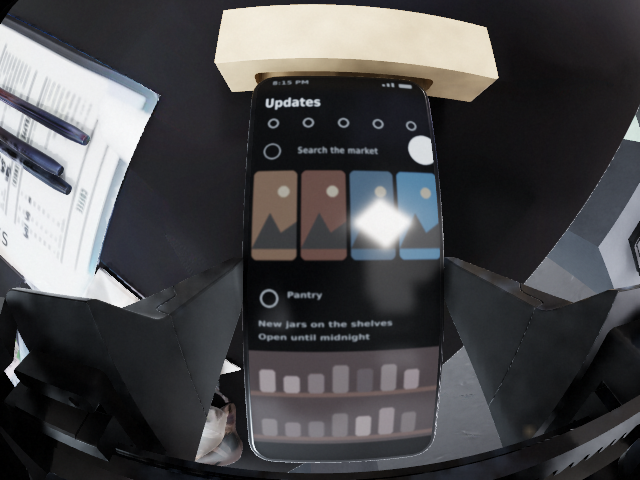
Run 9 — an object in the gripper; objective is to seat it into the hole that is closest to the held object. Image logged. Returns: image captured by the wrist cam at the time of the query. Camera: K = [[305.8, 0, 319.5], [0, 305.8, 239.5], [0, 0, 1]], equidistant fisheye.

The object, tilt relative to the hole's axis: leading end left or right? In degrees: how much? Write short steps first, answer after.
Leading end at [340, 79]
50 mm back along its center line: [344, 187]
If it were straight, that would be at [342, 190]
The difference has a component of 2.0 px right
At about 2.57 px/mm, that's 2.0 / 2.57 = 0.8 mm
Its rear end leans asin(0.8 / 50) = 1° that way, so its leading end points left
Answer: left, 1 degree
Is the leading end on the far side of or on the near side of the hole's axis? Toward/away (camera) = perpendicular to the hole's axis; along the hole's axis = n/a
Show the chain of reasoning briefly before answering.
Leading end at [340, 79], hole at [345, 78]
Gap along the axis ≈ 1.3 mm
Pushed straight in, it lands at [340, 76]
Its miss has a component of 2.4 px to the near side
Scale that way ≈ 1.07 px/mm
Offset = 2.4 / 1.07 = 2.2 mm
Answer: near side
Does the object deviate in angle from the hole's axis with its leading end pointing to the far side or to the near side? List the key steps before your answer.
If it were straight, the object would be seen about 61° from end-on
It's seen about 54° from end-on
Its rear end leans 61 - 54 = 7° to the near side, so its leading end points to the far side
Answer: far side
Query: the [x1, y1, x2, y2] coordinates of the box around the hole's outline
[252, 73, 435, 91]
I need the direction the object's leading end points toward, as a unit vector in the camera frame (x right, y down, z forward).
[0.00, -0.99, 0.11]
